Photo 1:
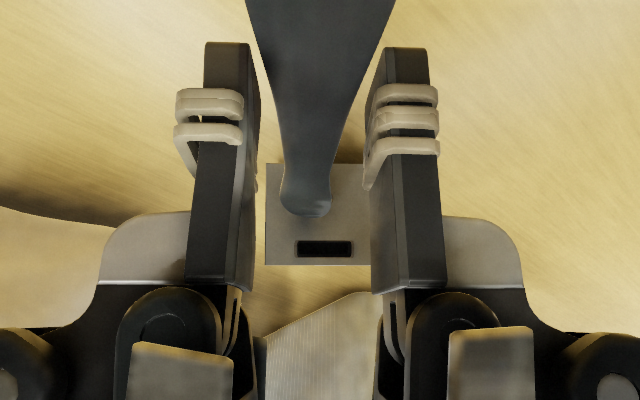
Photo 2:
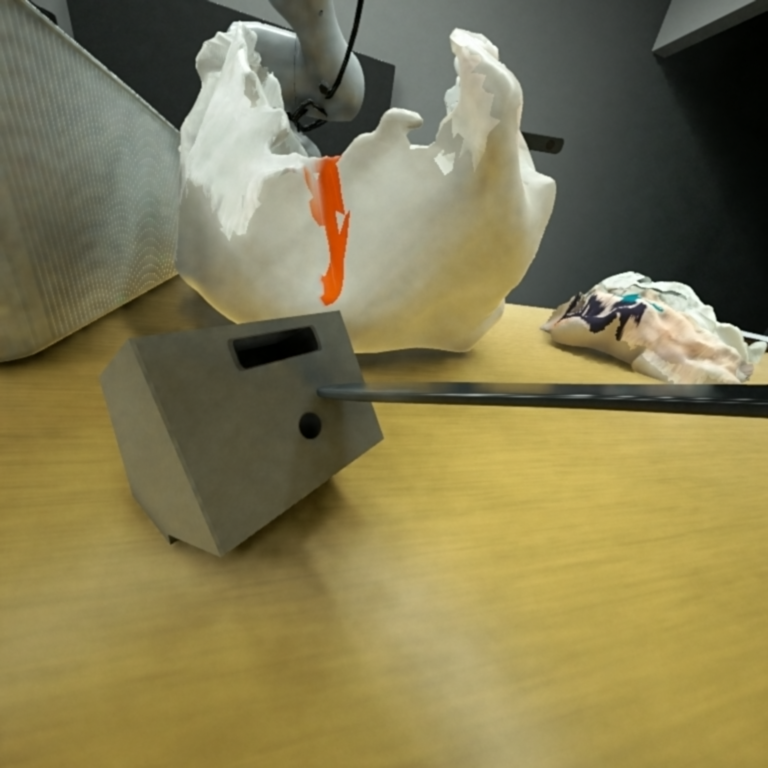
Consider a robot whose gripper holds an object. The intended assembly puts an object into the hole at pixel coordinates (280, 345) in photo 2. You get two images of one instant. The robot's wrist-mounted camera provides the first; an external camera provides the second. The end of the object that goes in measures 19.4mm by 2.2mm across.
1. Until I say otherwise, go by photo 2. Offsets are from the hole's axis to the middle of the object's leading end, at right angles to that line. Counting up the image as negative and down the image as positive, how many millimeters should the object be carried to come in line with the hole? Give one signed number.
-15.4 mm

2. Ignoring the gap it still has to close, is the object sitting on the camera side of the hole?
No

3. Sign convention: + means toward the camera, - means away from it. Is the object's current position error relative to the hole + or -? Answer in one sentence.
The error is -.

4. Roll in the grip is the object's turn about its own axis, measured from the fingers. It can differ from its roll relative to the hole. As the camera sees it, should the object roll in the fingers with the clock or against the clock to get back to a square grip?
against the clock

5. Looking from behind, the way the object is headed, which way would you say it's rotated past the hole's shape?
Clockwise.

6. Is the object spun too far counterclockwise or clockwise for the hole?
Clockwise

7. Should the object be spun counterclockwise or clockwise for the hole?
Counterclockwise

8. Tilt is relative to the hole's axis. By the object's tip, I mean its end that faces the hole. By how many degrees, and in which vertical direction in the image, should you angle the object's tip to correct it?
11° down

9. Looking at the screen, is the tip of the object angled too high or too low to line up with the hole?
Too high
